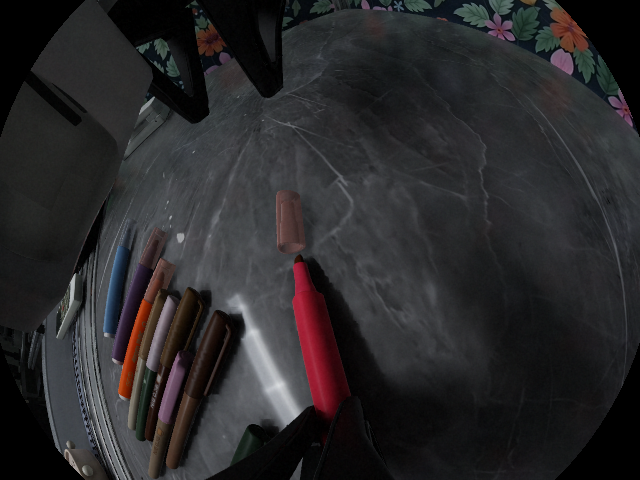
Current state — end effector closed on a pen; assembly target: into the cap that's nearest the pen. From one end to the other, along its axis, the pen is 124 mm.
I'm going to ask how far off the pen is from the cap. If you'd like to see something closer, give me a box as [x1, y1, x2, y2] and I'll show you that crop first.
[240, 220, 340, 320]
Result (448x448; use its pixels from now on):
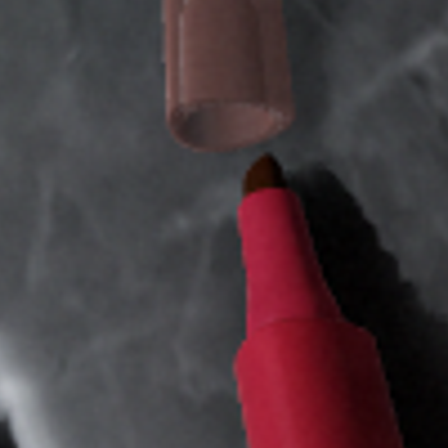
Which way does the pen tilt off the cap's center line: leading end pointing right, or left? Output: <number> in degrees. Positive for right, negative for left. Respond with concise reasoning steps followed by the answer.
Leading end at (261, 155)
30 mm back along its center line: (310, 379)
If it were straight, that would be at (287, 403)
The difference has a component of 23.8 px right
At about 9.36 px/mm, that's 23.8 / 9.36 = 2.5 mm
Its tail end leans asin(2.5 / 30) = 5° that way, so its leading end points left
Answer: -5
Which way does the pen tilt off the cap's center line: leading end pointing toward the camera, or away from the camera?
away
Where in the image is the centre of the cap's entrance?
(226, 125)
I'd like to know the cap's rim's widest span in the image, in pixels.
88 px
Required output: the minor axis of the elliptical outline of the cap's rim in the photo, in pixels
38 px
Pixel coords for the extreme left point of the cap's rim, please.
(182, 129)
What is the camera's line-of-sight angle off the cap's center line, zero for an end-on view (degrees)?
64°
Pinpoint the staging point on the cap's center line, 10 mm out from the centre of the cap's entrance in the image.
(233, 202)
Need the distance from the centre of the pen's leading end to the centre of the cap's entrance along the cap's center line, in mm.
4.2 mm
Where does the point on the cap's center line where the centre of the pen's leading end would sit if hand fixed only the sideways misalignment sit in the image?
(229, 157)
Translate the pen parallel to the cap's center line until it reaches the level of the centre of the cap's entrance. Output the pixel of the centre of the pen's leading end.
(258, 124)
